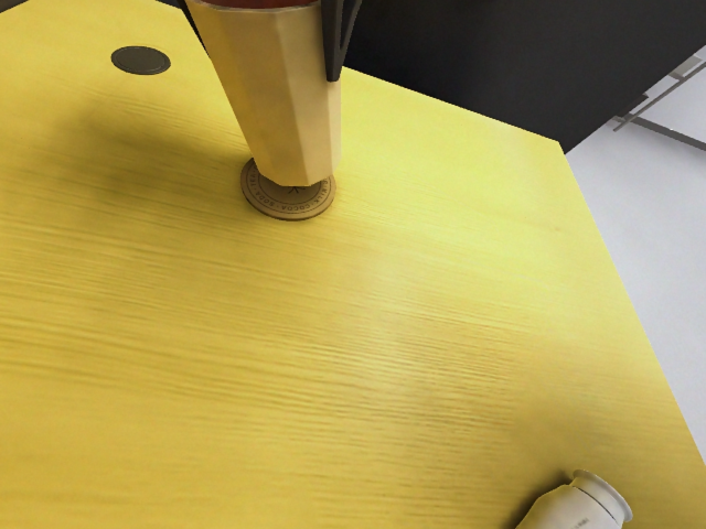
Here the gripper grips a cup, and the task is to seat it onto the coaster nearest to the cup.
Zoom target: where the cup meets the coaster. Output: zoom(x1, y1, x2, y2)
zoom(110, 0, 430, 320)
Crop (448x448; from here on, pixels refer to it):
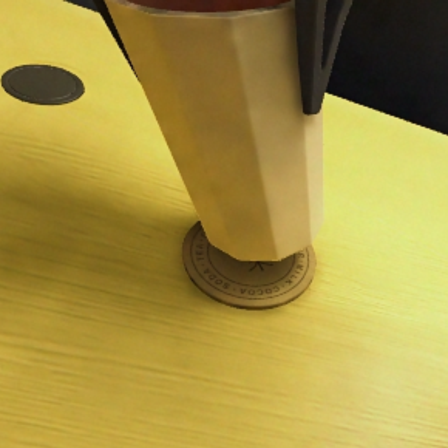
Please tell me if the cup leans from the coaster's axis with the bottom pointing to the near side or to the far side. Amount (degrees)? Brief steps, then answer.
If it were straight, the cup would be seen about 49° from end-on
It's seen about 55° from end-on
Its top leans 55 - 49 = 6° to the far side, so its bottom points to the near side
Answer: Near side, 6°
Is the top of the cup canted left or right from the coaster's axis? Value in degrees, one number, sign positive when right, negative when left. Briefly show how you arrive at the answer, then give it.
Bottom at (265, 223)
50 mm back along its center line: (248, 140)
If it were straight, that would be at (265, 146)
The difference has a component of 17.4 px left
At about 1.91 px/mm, that's 17.4 / 1.91 = 9.1 mm
Its top leans asin(9.1 / 50) = 10° that way, so its bottom points right
Answer: -10
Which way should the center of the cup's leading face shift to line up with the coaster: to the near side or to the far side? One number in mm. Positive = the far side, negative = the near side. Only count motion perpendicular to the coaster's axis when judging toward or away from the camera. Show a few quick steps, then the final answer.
Bottom at (265, 223), coaster at (252, 252)
Gap along the axis ≈ 23.6 mm
Pushed straight on, it lands at (265, 248)
Its miss has a component of 4.6 px to the far side
Scale that way ≈ 1.0 px/mm
Offset = 4.6 / 1.0 = 4.6 mm
Answer: -4.6
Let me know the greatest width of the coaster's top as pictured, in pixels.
136 px
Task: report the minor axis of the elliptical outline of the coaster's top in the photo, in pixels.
98 px
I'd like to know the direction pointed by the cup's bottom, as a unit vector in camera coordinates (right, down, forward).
[-0.02, 0.48, 0.88]
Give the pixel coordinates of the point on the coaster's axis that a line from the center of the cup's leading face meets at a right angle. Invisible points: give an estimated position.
(251, 226)
